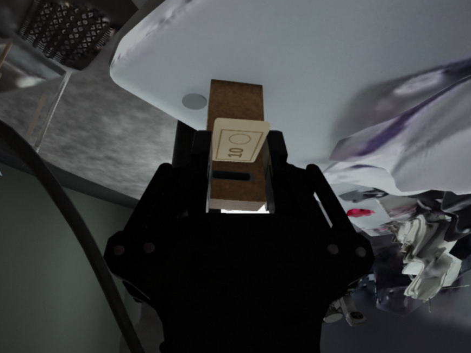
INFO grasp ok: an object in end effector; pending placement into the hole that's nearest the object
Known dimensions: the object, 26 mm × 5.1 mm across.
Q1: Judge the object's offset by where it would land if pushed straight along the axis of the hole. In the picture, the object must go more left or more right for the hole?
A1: More right
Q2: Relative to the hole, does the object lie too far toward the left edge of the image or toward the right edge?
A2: It lies too far toward the left edge.
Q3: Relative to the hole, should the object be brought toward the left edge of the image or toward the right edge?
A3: It should be brought toward the right edge.
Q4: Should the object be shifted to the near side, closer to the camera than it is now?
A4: No
